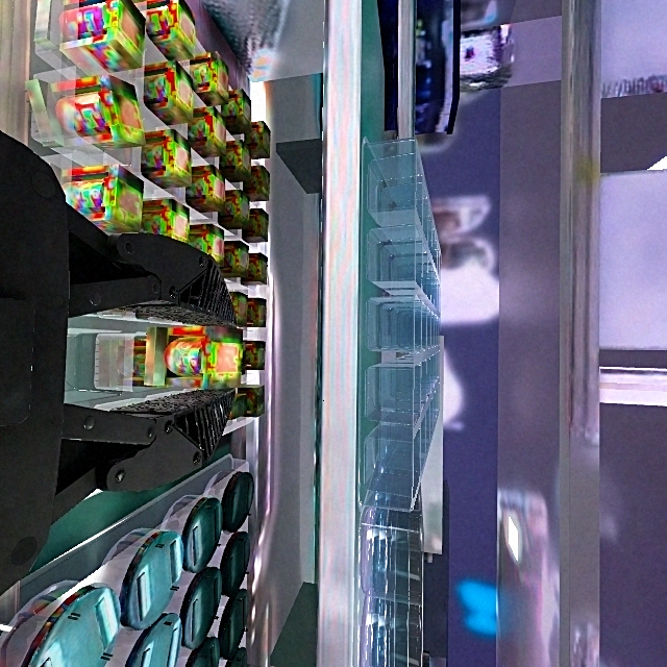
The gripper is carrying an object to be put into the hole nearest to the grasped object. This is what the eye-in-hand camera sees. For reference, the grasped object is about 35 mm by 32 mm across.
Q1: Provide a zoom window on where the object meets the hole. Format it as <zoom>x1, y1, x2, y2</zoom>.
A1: <zoom>0, 180, 340, 520</zoom>
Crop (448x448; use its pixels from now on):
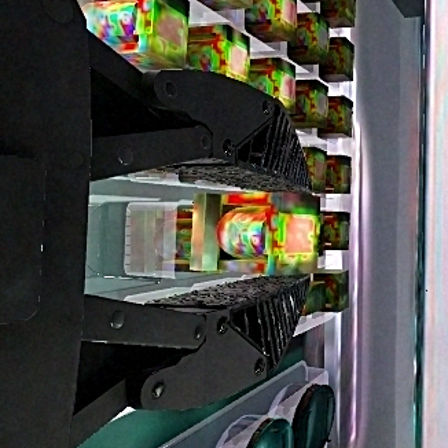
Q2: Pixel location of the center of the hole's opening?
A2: (127, 242)
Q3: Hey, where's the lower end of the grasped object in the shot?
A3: (223, 231)
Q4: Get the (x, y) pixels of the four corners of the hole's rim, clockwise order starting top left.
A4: (85, 194), (164, 199), (161, 283), (81, 296)
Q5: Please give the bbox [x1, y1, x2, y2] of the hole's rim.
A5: [81, 194, 164, 296]
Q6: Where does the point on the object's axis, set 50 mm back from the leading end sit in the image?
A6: (296, 233)
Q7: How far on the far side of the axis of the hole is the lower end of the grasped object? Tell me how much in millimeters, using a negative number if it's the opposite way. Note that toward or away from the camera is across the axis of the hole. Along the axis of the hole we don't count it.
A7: 15.9
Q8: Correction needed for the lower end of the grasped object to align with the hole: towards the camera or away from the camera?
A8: Towards
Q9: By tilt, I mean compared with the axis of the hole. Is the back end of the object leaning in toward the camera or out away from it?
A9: toward
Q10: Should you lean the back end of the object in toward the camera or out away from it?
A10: away
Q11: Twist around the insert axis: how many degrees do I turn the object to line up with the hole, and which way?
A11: 2°, counterclockwise
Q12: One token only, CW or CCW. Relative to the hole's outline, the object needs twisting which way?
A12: CCW
